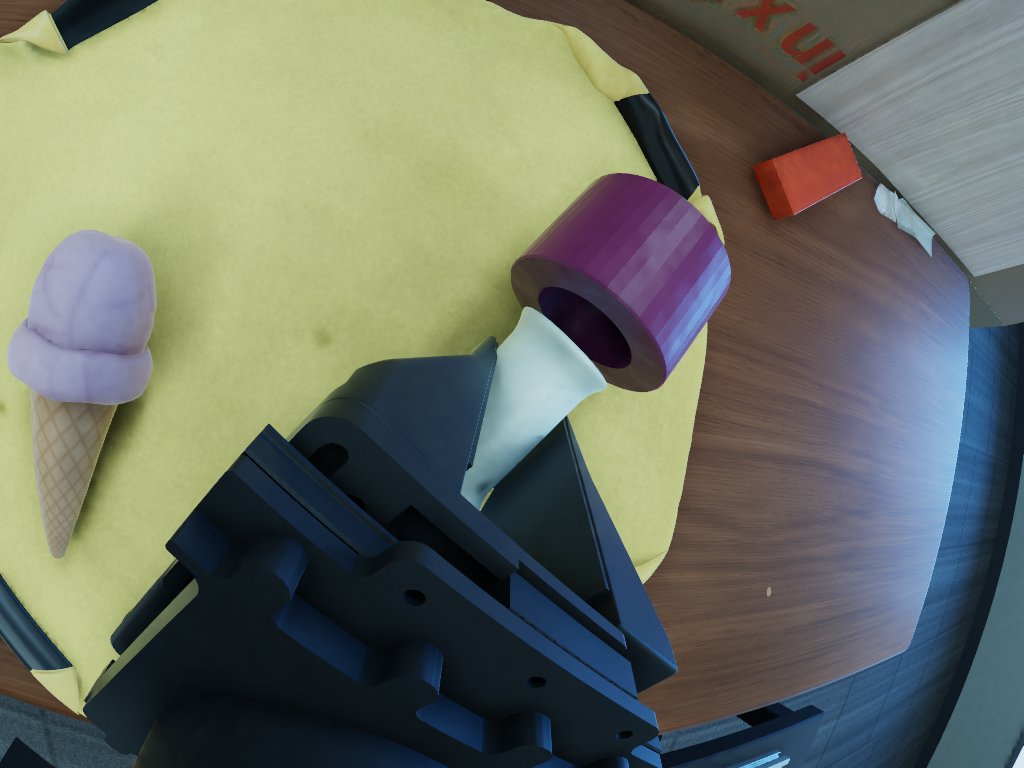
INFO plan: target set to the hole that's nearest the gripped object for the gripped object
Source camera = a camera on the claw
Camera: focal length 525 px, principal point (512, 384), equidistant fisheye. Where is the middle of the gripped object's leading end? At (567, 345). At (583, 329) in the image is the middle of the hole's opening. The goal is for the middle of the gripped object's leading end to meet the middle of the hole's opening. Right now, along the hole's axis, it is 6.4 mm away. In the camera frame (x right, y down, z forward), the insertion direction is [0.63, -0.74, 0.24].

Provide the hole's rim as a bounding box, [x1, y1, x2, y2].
[538, 286, 631, 368]

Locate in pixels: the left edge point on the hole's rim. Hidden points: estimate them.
(539, 292)

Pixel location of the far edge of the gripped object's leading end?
(564, 351)

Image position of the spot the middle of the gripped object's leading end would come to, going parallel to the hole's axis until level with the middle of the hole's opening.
(582, 328)

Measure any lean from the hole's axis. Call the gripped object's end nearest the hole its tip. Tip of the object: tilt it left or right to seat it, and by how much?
Left by 5°

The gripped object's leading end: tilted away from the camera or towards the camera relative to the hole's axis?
Towards
